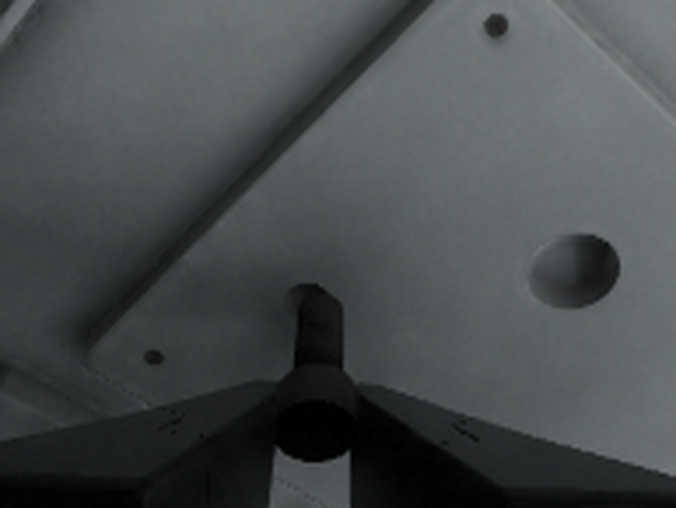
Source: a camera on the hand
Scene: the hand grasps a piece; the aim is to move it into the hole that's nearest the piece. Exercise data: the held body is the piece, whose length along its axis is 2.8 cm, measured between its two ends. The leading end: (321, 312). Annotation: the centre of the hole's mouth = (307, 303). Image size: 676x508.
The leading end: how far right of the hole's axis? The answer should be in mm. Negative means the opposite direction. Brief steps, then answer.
Leading end at (321, 312), hole at (307, 303)
Gap along the axis ≈ 5.5 mm
Pushed straight in, it lands at (322, 292)
Its miss has a component of 14.4 px right
Scale that way ≈ 5.47 px/mm
Offset = 14.4 / 5.47 = 2.6 mm
Final answer: 2.6

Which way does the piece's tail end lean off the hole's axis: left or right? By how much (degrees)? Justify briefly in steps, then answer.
Leading end at (321, 312)
20 mm back along its center line: (316, 393)
If it were straight, that would be at (315, 395)
The difference has a component of 1.5 px right
At about 6.42 px/mm, that's 1.5 / 6.42 = 0.2 mm
Its tail end leans asin(0.2 / 20) = 1° that way, so its leading end points left
Final answer: 1 degree right

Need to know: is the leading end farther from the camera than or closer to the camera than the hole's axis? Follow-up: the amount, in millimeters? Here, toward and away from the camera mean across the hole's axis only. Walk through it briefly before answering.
Leading end at (321, 312), hole at (307, 303)
Gap along the axis ≈ 5.5 mm
Pushed straight in, it lands at (322, 292)
Its miss has a component of 12.0 px closer to the camera
Scale that way ≈ 4.33 px/mm
Offset = 12.0 / 4.33 = 2.8 mm
Final answer: 2.8 mm closer

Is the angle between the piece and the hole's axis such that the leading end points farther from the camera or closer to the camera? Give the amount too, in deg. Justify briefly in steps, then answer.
If it were straight, the piece would be seen about 40° from end-on
It's seen about 38° from end-on
Its tail end leans 40 - 38 = 2° closer to the camera, so its leading end points farther from the camera
Final answer: 2 degrees farther
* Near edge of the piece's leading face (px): (322, 293)
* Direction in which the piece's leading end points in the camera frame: [-0.06, -0.44, 0.89]
